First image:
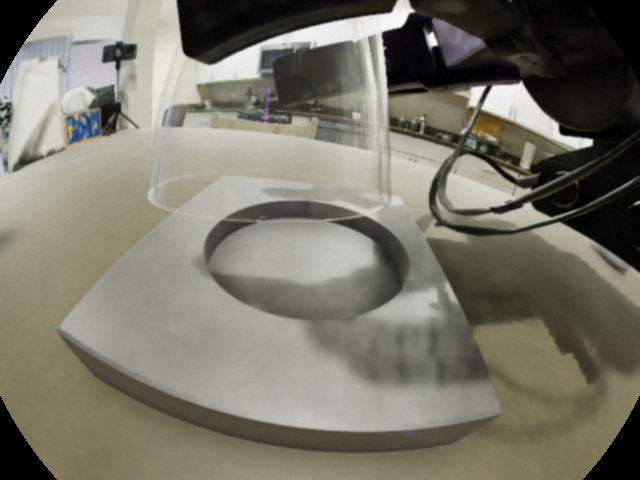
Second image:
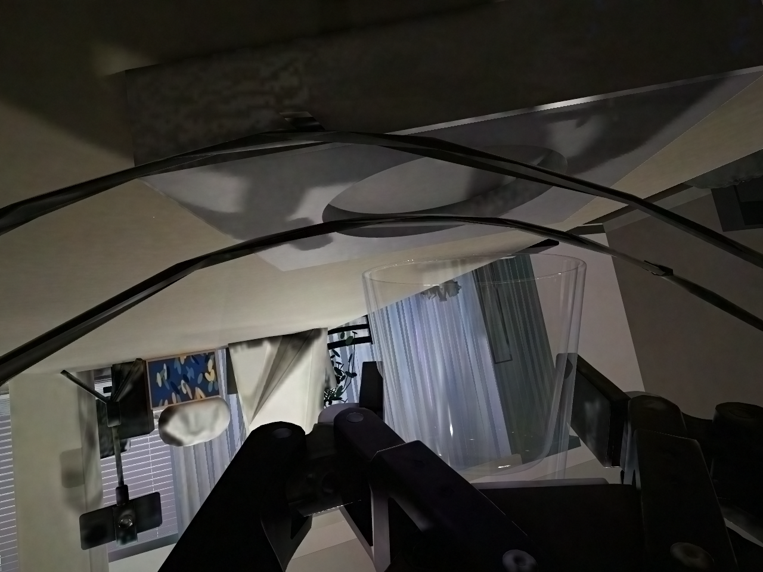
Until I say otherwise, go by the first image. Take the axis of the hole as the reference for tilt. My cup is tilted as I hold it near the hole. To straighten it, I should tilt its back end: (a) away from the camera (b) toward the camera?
b
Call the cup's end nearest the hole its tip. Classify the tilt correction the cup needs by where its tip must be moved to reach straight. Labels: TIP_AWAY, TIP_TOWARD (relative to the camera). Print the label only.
TIP_AWAY
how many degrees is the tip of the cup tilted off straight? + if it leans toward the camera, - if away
+9°
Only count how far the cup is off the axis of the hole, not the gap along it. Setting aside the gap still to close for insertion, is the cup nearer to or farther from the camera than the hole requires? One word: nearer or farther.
nearer
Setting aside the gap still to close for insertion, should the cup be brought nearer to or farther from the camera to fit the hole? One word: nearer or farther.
farther
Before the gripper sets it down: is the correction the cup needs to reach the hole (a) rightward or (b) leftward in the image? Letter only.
a
